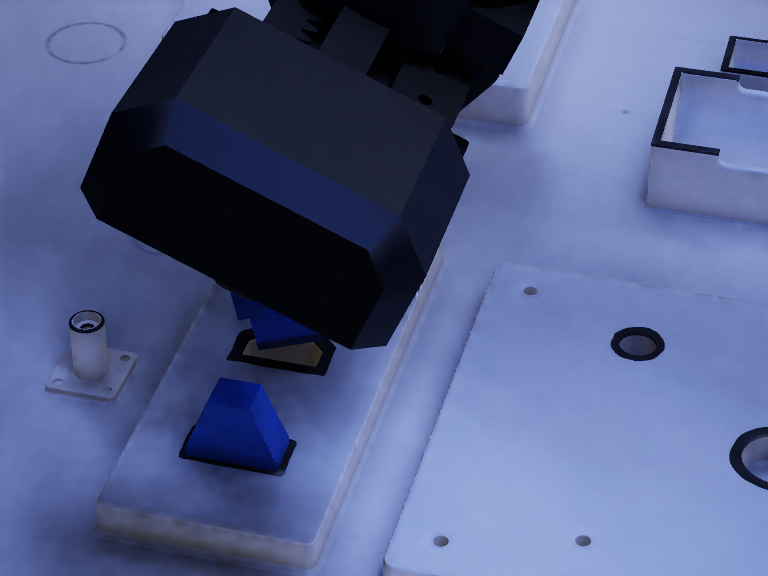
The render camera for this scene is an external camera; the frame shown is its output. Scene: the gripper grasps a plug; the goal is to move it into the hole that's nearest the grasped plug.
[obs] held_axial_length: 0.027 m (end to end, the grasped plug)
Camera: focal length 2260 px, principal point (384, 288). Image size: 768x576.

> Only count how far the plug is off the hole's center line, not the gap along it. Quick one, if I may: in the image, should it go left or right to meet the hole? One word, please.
left

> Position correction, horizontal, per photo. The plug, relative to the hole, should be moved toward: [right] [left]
Left

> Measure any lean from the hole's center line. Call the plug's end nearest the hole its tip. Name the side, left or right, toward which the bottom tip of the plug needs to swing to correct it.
left

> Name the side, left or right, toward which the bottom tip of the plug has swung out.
right

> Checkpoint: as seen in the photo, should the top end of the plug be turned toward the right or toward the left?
right

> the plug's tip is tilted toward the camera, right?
yes

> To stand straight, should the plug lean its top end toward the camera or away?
toward

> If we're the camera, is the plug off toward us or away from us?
toward us

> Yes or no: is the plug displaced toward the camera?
Yes

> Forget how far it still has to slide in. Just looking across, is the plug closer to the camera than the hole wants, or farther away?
closer
